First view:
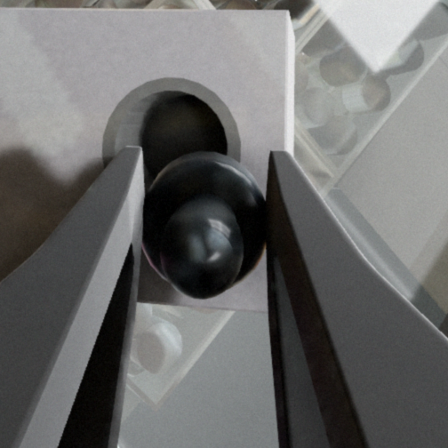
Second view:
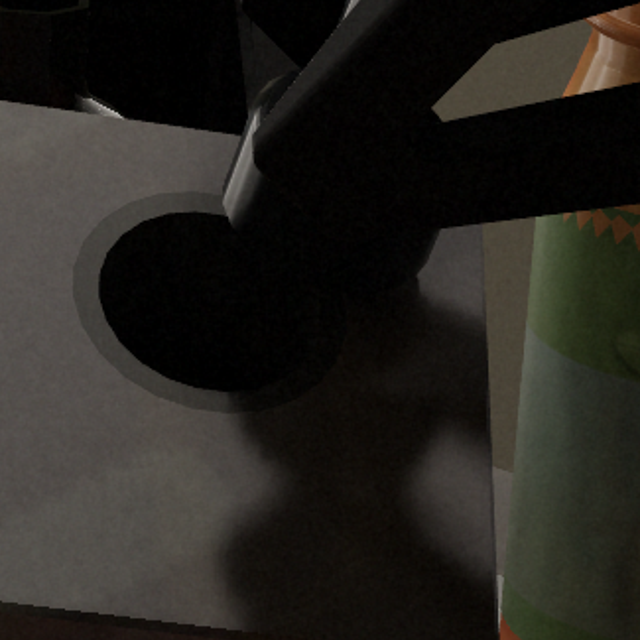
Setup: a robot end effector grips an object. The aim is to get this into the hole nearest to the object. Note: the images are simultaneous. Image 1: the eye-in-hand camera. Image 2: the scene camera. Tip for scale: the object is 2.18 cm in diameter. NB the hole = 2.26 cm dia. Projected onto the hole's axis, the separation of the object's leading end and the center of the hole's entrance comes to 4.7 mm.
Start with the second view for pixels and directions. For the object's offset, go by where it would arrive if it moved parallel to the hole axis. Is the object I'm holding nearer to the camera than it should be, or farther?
It's farther than it should be.
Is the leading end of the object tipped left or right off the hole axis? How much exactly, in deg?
1.2° left
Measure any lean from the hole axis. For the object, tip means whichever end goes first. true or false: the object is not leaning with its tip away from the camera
true
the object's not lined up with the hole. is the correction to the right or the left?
to the left
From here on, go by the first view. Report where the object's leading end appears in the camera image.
(205, 211)
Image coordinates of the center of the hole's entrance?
(170, 148)
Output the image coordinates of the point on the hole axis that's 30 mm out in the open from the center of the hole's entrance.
(128, 156)
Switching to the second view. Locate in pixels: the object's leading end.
(324, 223)
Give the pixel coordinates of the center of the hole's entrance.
(210, 300)
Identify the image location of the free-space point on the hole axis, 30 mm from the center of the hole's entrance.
(276, 107)
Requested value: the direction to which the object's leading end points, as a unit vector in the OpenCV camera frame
[-0.31, 0.69, 0.66]
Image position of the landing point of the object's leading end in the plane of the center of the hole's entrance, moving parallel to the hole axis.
(314, 252)
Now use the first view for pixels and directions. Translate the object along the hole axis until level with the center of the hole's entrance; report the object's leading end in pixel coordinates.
(209, 208)
